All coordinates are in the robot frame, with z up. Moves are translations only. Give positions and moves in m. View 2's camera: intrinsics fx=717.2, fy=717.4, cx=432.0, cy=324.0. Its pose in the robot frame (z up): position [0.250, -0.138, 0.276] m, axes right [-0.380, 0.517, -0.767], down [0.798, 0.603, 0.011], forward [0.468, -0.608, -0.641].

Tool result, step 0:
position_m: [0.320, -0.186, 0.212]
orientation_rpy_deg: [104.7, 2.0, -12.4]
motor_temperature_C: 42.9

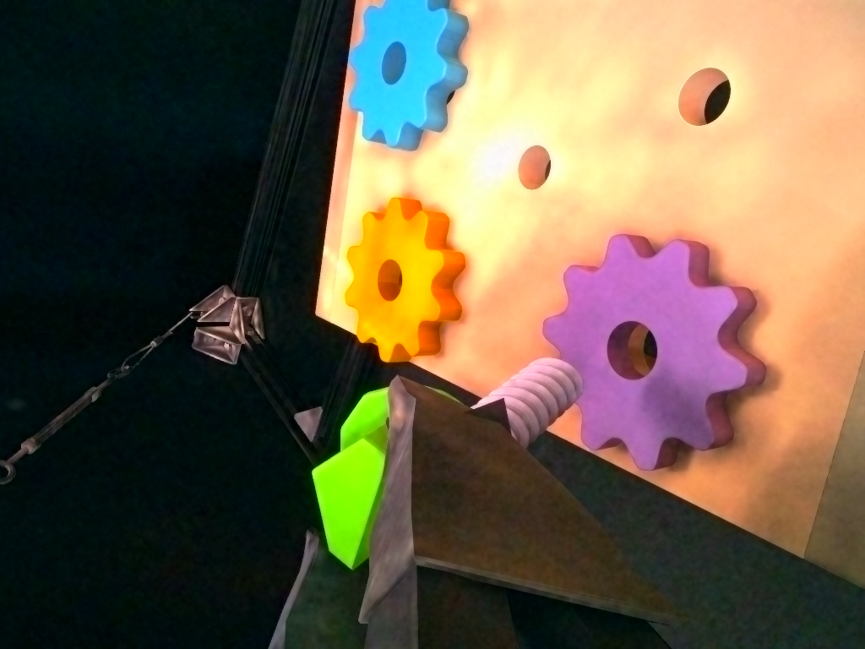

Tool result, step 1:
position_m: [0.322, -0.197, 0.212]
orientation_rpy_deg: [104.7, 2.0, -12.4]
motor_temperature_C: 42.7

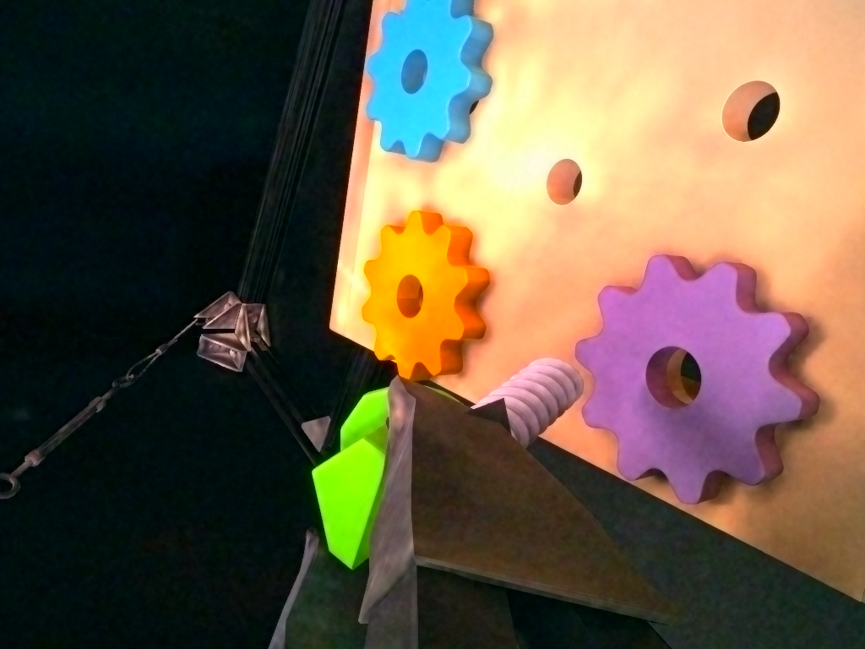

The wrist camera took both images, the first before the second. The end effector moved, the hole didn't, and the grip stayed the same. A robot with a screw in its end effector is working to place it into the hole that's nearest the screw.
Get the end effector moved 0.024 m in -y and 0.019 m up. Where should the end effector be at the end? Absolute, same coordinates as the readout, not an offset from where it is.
[0.322, -0.221, 0.231]

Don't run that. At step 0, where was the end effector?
[0.320, -0.186, 0.212]
